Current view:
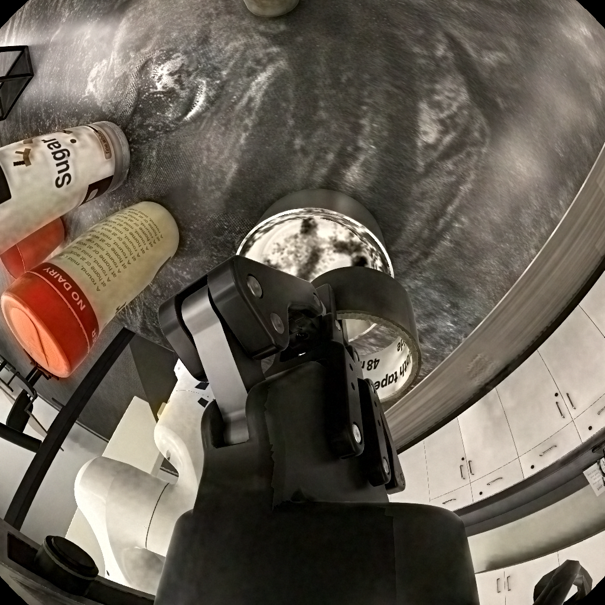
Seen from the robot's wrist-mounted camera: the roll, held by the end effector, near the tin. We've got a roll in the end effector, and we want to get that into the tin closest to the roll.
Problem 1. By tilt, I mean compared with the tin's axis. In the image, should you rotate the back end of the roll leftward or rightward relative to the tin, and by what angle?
Rightward, 4°
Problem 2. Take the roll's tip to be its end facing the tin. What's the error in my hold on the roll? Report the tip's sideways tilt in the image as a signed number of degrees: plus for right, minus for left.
4°
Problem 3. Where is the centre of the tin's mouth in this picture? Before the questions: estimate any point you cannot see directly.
(311, 288)
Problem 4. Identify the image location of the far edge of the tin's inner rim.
(311, 345)
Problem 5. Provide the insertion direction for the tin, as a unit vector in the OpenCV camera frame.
[0.13, -0.58, 0.80]
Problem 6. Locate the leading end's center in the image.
(355, 318)
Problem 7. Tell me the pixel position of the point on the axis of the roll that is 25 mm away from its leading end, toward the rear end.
(353, 341)
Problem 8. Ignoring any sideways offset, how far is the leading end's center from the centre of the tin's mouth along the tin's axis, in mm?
5 mm
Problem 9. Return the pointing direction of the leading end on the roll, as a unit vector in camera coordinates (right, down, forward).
[0.19, -0.57, 0.80]
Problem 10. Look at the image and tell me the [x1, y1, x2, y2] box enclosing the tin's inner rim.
[235, 211, 390, 345]
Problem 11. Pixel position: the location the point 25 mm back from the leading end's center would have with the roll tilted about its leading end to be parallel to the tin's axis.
(355, 341)
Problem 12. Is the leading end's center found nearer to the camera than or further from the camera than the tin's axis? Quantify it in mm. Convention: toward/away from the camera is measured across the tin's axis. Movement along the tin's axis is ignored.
Further, 21 mm
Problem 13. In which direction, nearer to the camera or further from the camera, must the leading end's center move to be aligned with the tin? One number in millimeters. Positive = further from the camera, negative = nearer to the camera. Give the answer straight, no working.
-21
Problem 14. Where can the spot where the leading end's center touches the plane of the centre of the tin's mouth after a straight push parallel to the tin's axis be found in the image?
(355, 314)
